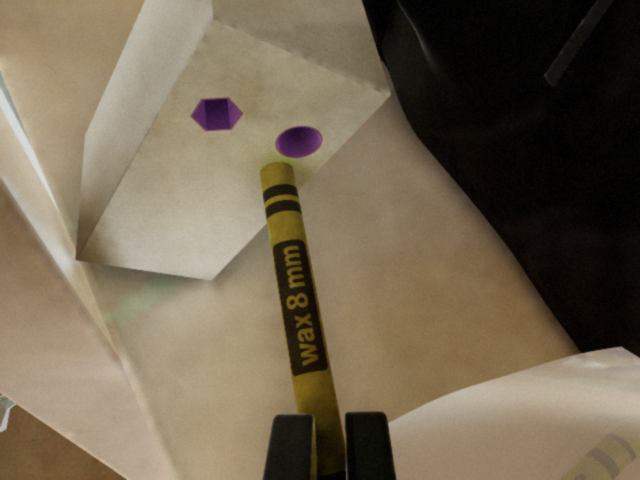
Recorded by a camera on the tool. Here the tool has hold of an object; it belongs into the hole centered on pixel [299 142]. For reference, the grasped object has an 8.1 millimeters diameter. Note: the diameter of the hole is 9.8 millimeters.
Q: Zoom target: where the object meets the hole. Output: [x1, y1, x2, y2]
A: [170, 110, 400, 340]
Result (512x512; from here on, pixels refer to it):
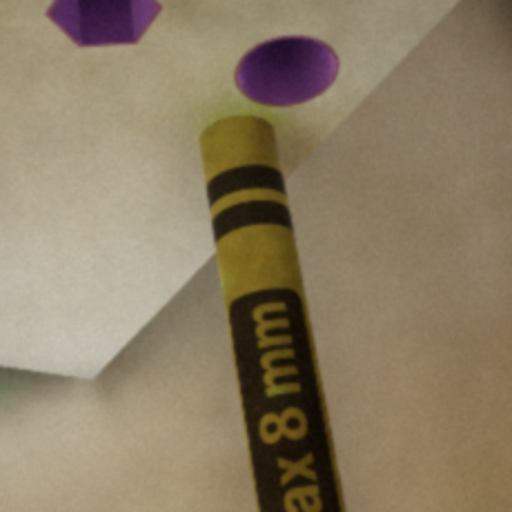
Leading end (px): (236, 134)
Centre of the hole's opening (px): (287, 72)
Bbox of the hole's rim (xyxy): [238, 38, 335, 103]
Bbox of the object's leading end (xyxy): [198, 113, 274, 153]
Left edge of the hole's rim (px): (238, 79)
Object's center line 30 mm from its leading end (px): (283, 403)
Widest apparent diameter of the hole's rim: 98 px
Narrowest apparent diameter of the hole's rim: 64 px
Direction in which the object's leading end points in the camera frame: [-0.18, -0.91, 0.38]
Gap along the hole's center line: 0.9 mm
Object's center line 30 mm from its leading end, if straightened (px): (274, 389)
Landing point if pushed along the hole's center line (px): (235, 127)
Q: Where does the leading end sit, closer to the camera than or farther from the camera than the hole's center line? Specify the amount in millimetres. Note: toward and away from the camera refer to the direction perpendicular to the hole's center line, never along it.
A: Farther, 7.4 mm
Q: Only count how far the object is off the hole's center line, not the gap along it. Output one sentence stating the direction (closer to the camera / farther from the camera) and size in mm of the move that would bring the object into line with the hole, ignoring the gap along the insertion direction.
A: Move it 7.4 mm closer to the camera.
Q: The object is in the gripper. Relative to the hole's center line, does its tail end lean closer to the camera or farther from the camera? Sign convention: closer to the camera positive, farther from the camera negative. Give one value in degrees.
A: -7
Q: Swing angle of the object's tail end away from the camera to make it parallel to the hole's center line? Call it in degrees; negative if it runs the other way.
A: -7
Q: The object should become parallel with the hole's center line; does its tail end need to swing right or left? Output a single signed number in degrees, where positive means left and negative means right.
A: +1
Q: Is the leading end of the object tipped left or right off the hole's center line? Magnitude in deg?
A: Left, 1°
